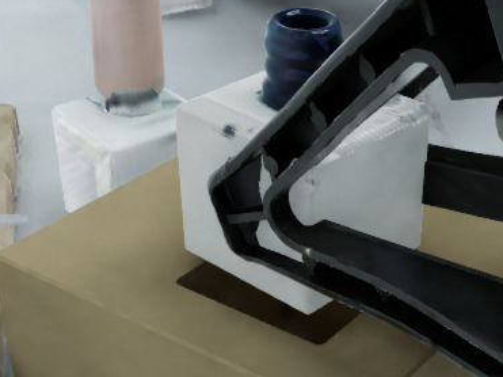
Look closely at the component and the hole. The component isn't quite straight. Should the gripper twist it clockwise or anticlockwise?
anticlockwise

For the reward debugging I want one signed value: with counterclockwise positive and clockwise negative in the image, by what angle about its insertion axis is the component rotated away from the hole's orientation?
-7°

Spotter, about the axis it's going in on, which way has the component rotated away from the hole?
Clockwise

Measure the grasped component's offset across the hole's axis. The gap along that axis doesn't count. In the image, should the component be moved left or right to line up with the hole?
Left

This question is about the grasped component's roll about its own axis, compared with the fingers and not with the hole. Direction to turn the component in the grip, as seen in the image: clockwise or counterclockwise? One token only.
counterclockwise

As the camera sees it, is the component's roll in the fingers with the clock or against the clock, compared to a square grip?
with the clock

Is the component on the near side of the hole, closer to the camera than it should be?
No
